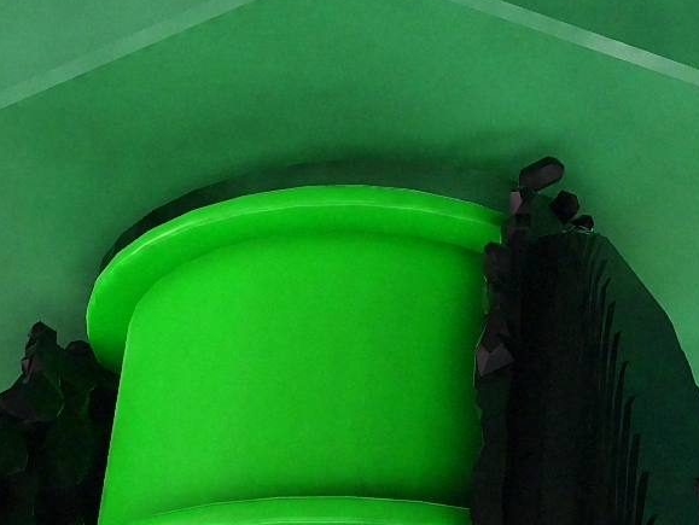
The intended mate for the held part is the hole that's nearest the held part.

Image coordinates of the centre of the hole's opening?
x=352, y=298

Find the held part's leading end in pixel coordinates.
x=354, y=316

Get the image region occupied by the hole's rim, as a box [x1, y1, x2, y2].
[95, 159, 606, 401]

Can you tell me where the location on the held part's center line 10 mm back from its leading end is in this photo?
x=349, y=461

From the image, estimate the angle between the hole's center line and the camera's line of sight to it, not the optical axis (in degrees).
63

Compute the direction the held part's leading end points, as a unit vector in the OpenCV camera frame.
[0.02, -0.76, 0.65]

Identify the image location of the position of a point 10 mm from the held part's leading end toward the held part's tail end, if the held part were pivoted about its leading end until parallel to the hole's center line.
x=361, y=464

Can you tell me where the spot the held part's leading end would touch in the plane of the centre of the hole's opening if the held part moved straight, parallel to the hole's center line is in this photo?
x=352, y=266

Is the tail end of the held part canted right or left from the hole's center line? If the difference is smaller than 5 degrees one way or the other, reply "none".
none

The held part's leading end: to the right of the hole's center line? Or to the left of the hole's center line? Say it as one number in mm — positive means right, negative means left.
0

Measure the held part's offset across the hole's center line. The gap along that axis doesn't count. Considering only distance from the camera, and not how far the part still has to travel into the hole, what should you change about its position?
Move it farther from the camera

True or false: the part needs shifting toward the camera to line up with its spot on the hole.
False

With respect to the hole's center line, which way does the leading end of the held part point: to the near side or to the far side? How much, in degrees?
3 degrees to the far side

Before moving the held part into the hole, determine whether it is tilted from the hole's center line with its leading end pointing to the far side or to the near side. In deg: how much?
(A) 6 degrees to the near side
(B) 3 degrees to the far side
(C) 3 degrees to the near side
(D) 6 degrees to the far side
B
